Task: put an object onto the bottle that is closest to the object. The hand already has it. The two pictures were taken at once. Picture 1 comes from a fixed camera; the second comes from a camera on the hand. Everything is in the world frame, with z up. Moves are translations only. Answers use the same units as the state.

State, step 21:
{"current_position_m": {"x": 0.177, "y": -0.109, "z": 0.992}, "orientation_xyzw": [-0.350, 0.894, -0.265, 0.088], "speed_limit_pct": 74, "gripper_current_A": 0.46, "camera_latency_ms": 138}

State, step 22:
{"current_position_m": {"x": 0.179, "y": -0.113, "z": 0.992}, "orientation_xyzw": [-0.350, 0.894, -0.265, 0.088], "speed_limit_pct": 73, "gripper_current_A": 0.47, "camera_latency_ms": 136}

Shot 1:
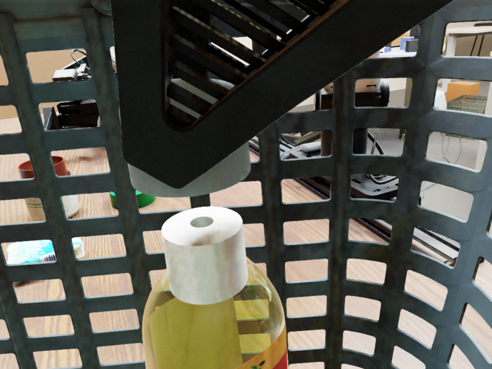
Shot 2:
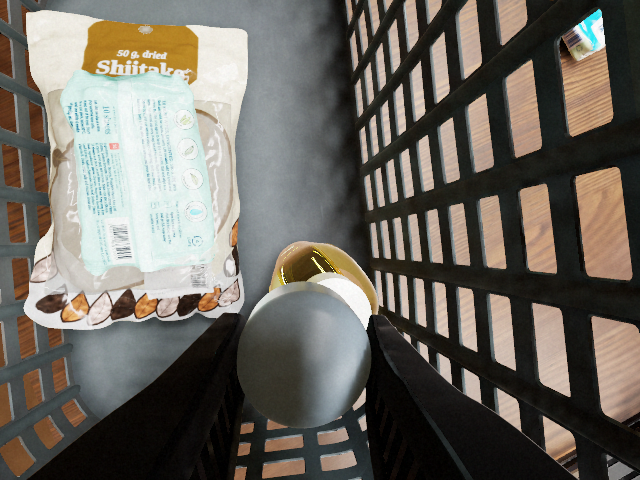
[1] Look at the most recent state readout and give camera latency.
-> 136 ms
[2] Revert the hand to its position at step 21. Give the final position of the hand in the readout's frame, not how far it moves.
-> {"x": 0.177, "y": -0.109, "z": 0.992}
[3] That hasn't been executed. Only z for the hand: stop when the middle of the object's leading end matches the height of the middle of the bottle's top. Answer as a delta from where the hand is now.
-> {"x": 0.000, "y": 0.000, "z": -0.023}
